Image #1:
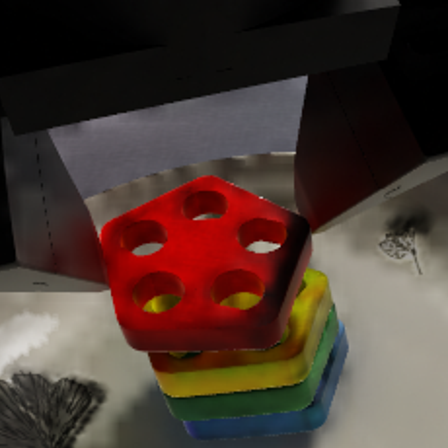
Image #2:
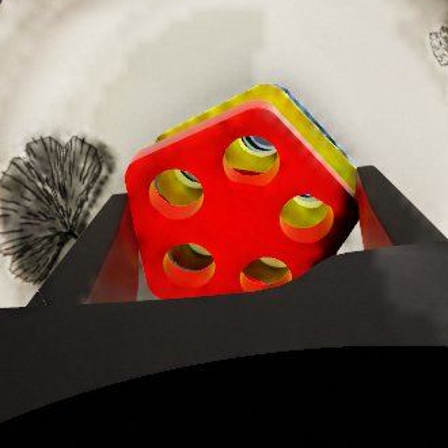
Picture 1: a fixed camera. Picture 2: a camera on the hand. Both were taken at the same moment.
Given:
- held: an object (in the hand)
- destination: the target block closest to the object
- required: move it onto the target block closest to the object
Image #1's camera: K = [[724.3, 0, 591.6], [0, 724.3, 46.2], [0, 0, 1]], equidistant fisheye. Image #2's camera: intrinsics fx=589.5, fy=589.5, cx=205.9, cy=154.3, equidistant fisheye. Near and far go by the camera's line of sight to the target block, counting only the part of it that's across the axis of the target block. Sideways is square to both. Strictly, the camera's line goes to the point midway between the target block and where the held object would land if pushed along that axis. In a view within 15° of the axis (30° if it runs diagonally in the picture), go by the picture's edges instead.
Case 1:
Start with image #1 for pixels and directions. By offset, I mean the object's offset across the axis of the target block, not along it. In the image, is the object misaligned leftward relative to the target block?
Yes

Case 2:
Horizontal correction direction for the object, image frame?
right

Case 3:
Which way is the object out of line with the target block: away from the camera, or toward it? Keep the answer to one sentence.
It is out of line toward the camera.

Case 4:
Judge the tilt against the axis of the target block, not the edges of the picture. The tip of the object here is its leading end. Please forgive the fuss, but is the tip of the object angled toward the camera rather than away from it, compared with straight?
No

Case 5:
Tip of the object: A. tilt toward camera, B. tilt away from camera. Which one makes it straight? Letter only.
A
